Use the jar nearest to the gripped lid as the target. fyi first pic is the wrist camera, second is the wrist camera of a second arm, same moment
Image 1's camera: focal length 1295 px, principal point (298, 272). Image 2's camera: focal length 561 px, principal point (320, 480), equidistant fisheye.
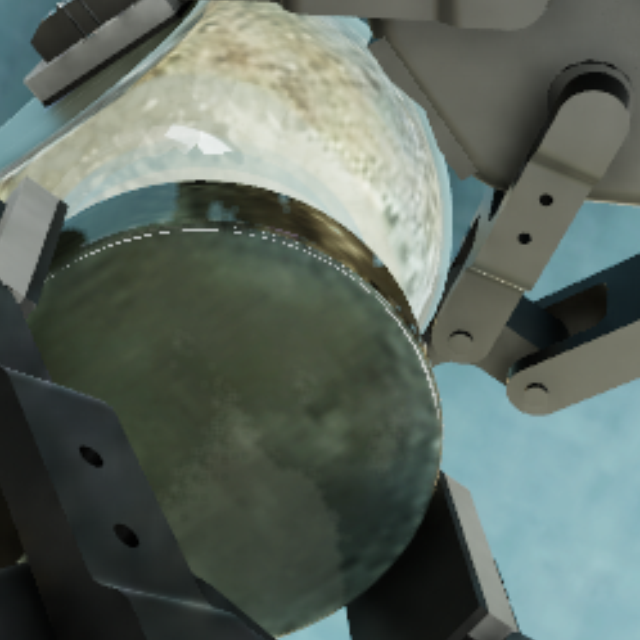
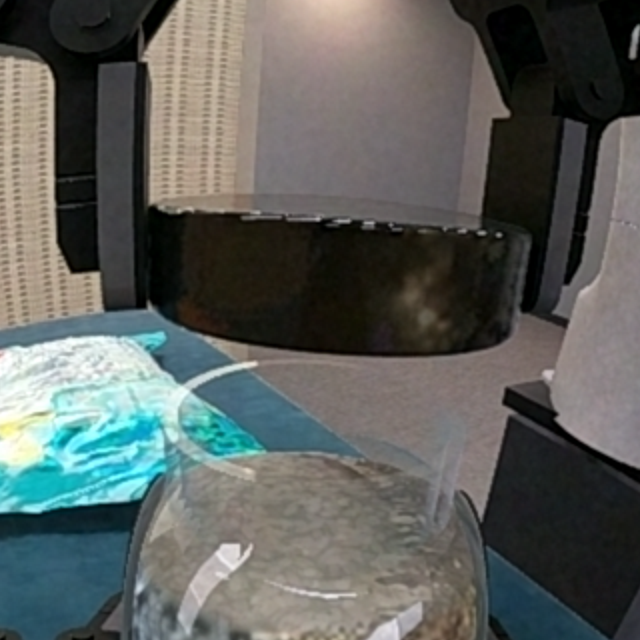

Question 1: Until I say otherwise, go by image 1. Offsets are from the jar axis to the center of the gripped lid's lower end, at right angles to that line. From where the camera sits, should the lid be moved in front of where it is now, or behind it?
behind
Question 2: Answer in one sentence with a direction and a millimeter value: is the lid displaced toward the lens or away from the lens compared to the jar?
It is displaced 3 mm toward the lens.
